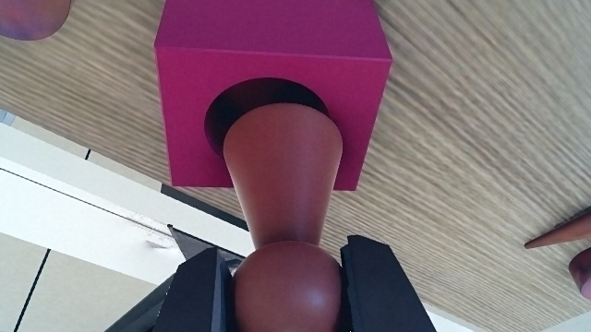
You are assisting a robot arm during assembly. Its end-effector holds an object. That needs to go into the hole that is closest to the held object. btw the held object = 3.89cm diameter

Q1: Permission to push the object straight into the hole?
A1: Not yet. Shift the object 4.6 mm left and 6.5 mm to the near side. Then slide it straight in.
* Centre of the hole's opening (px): (268, 129)
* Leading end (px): (283, 148)
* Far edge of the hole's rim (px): (270, 173)
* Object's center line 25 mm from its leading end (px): (286, 206)
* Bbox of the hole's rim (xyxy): [204, 77, 330, 173]
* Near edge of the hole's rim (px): (265, 77)
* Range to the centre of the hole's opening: 15.8 cm
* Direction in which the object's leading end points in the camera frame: [-0.05, -0.71, 0.71]
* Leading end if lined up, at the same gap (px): (268, 134)
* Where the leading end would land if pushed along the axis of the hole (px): (282, 143)
